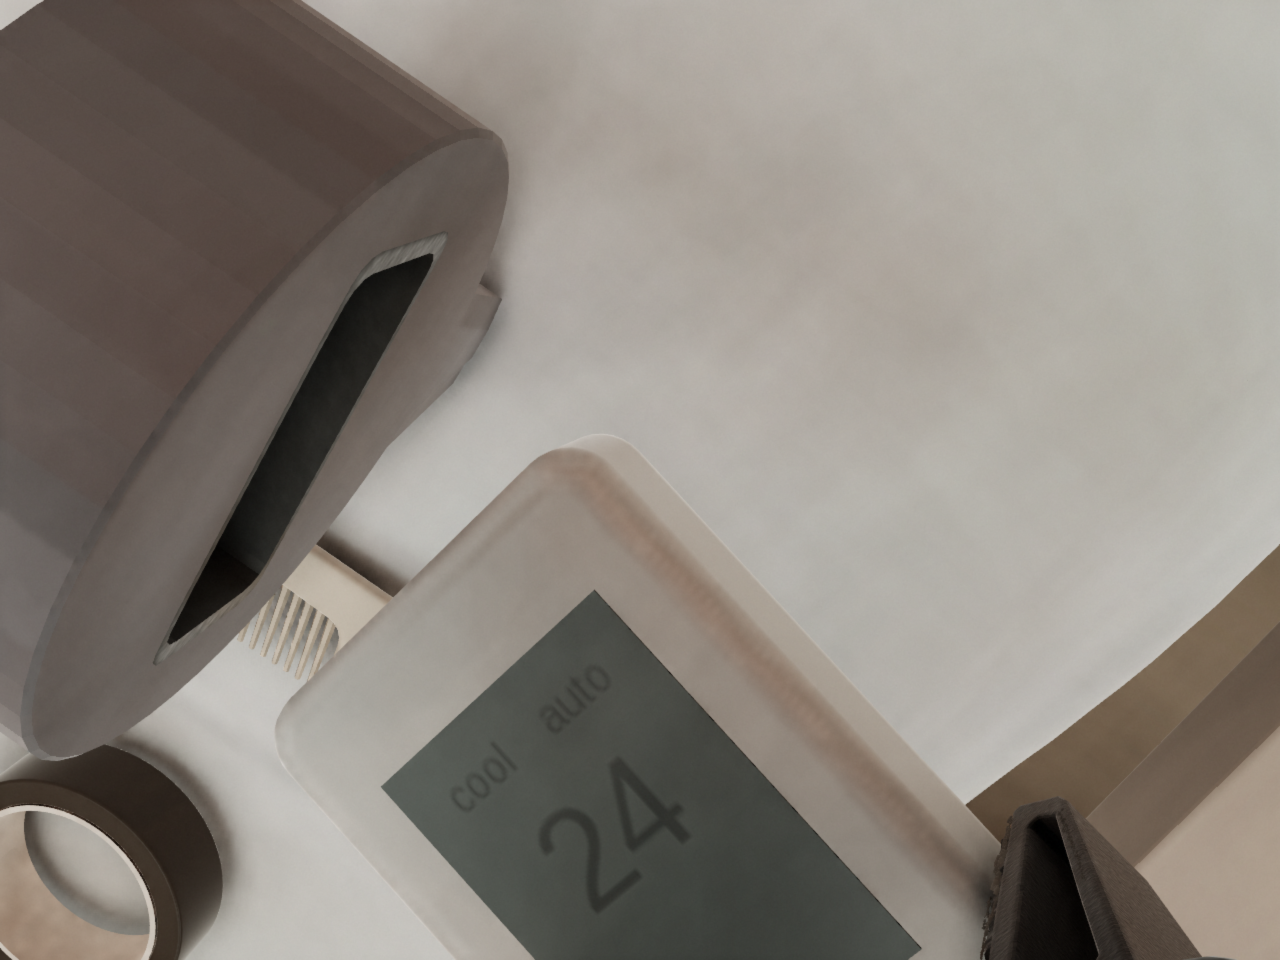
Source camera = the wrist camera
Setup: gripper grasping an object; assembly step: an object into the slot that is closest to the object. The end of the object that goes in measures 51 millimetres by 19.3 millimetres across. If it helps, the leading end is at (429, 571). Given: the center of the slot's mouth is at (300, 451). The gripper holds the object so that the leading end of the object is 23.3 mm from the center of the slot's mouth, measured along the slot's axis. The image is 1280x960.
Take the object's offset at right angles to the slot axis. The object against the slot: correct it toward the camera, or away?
away
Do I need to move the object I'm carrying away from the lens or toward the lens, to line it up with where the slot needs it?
I need to move it away from the lens.
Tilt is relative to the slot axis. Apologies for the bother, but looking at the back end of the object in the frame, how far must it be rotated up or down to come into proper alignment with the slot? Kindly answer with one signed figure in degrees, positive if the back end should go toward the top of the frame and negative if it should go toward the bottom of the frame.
+13°
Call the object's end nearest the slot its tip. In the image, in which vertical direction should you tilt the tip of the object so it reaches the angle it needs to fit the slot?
Down
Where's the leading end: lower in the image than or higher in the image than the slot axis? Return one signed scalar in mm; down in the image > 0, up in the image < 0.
3
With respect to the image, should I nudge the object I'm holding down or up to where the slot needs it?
up
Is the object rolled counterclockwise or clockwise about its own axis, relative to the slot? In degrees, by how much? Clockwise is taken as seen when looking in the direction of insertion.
Clockwise, 7°
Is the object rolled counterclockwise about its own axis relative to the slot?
No
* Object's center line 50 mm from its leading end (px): (733, 908)
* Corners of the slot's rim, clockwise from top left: (357, 279), (440, 249), (256, 582), (158, 654)
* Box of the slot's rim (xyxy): [158, 249, 440, 654]
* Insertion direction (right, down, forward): [-0.82, -0.57, 0.02]
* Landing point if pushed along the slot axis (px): (258, 453)
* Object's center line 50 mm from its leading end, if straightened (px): (800, 827)
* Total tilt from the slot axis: 13°
